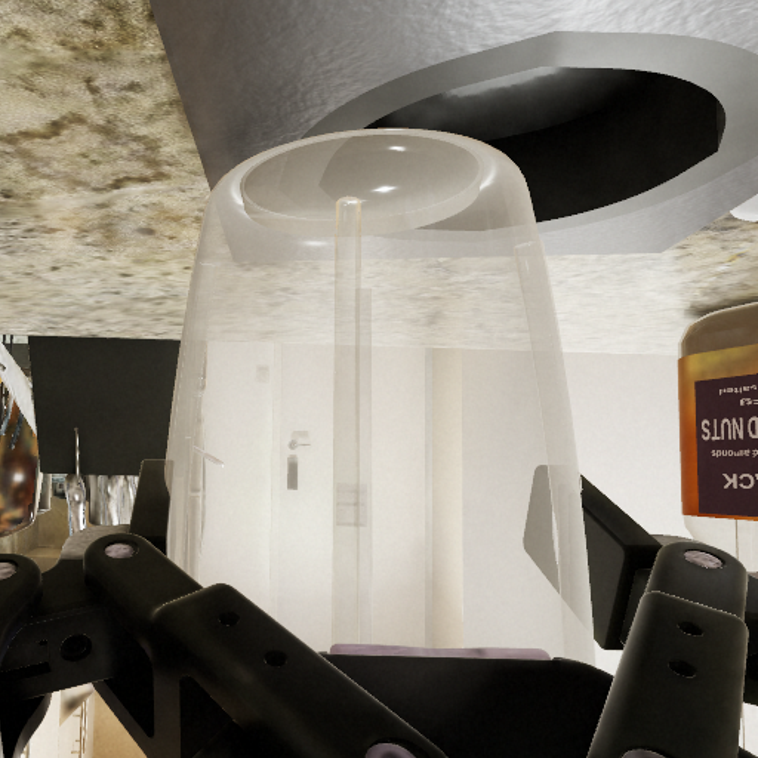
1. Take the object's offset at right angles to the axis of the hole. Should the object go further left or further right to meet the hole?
right

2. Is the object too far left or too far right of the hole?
left

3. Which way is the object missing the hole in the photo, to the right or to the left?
It's missing it to the left.

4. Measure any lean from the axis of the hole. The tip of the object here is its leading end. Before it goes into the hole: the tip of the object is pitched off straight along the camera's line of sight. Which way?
Toward the lens

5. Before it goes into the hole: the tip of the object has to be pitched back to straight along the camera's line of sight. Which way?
Away from the lens

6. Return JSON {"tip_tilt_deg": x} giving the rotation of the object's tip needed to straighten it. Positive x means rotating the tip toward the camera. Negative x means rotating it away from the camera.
{"tip_tilt_deg": -3}
